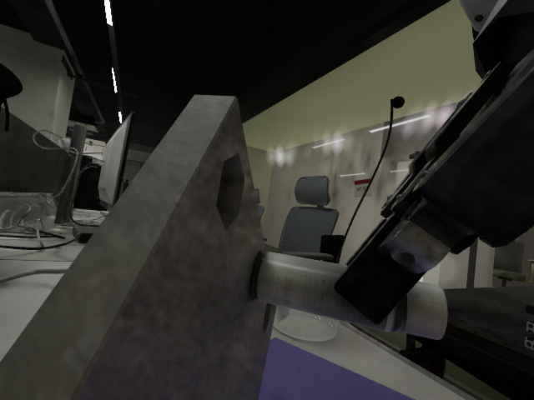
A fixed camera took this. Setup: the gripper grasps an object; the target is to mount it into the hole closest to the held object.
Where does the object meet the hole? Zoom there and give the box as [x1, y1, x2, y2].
[160, 120, 440, 400]
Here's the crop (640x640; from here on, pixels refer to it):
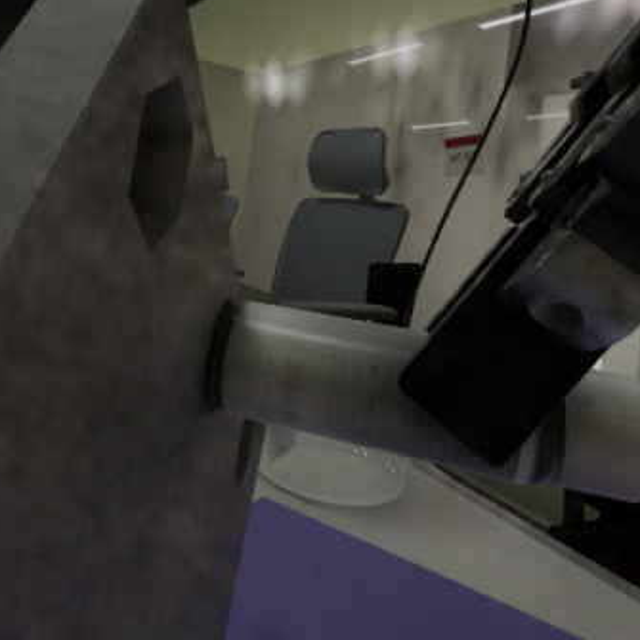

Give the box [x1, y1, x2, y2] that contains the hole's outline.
[203, 297, 234, 415]

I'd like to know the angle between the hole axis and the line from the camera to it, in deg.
78.3 degrees

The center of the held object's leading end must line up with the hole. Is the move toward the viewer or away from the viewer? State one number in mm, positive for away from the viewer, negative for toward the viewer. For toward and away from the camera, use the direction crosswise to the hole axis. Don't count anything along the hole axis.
0.0

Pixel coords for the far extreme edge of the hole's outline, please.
(230, 357)

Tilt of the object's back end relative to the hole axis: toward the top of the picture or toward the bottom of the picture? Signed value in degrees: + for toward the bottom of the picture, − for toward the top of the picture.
+1.4

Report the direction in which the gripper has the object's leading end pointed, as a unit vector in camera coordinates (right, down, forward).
[-0.94, -0.11, 0.32]

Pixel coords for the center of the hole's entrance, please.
(220, 355)

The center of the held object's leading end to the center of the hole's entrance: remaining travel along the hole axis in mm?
1.8 mm

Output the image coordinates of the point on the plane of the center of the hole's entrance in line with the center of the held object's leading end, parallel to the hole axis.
(220, 352)

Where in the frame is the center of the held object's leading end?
(228, 353)

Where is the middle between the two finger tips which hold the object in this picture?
(441, 407)

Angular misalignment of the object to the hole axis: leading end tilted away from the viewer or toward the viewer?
Away

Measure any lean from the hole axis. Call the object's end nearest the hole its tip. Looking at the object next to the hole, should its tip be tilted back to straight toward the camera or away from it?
Its tip should be tilted back toward the camera.
